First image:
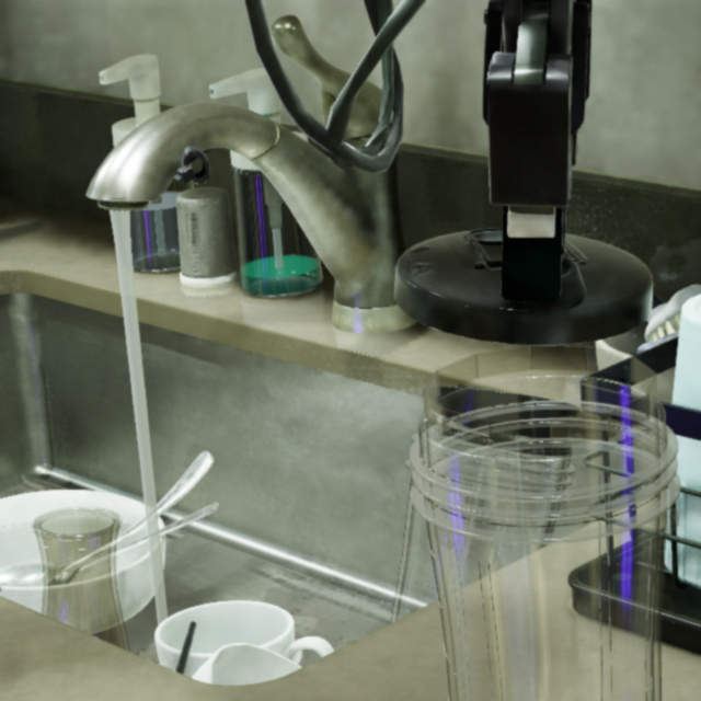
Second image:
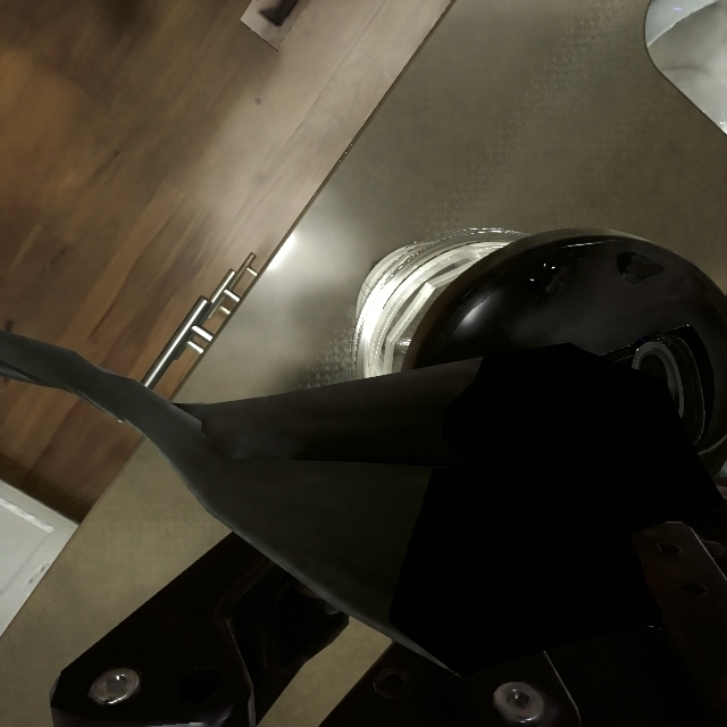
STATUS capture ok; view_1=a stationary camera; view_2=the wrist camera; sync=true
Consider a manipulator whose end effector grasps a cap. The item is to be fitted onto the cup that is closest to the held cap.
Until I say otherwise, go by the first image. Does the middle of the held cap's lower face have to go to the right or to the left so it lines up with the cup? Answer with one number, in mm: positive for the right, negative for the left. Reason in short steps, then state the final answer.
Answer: Leading end at x=522, y=300, cup at x=539, y=381
Gap along the axis ≈ 31.3 mm
Pushed straight on, it lands at x=526, y=377
Its miss has a component of 13.2 px to the left
Scale that way ≈ 2.62 px/mm
Offset = 13.2 / 2.62 = 5.0 mm
Answer: 5.0

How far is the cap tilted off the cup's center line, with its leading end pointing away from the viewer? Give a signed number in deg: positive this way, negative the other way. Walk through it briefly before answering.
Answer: Leading end at x=522, y=300
10 mm back along its center line: x=523, y=275
If it were straight, that would be at x=521, y=275
The difference has a component of 0.3 px toward the viewer
At about 0.76 px/mm, that's 0.3 / 0.76 = 0.4 mm
Its rear end leans asin(0.4 / 10) = 2° that way, so its leading end points away from the viewer
Answer: 2

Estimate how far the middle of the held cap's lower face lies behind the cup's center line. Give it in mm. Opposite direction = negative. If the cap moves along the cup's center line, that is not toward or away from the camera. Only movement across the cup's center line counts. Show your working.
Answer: The first image: leading end at x=522, y=300, cup at x=539, y=381
The second image: leading end at x=562, y=396, cup at x=511, y=386
Let g be the gap along the axis, d the offset away from the first image's camera, and s the offset to the right in the first image
s ≈ -5.0 mm
In the first image it looks 31.2 mm out along the axis: 0.94 g + 0.33 d = 31.2
In the second image it looks -7.3 mm across the axis (down is positive): -0.71 d + 0.71 s = -7.3
Solving: g = 31.3 mm, d = 5.3 mm
Answer: 5.3

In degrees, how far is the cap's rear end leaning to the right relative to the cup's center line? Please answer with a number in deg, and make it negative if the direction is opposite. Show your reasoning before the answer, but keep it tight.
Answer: Leading end at x=522, y=300
10 mm back along its center line: x=523, y=275
If it were straight, that would be at x=521, y=275
The difference has a component of 2.8 px to the right
At about 2.65 px/mm, that's 2.8 / 2.65 = 1.1 mm
Its rear end leans asin(1.1 / 10) = 6° that way, so its leading end points to the left
Answer: 6
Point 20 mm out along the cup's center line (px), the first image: x=537, y=332
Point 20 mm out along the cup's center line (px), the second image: x=532, y=403
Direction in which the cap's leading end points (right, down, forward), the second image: [-0.07, -0.33, 0.94]
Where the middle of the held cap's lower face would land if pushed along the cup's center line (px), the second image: x=526, y=370

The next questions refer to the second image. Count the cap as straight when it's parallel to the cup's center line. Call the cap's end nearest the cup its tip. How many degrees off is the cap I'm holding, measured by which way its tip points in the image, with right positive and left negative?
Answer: 2°

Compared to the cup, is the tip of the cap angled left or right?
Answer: Right.

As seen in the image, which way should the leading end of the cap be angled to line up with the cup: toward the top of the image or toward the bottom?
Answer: bottom
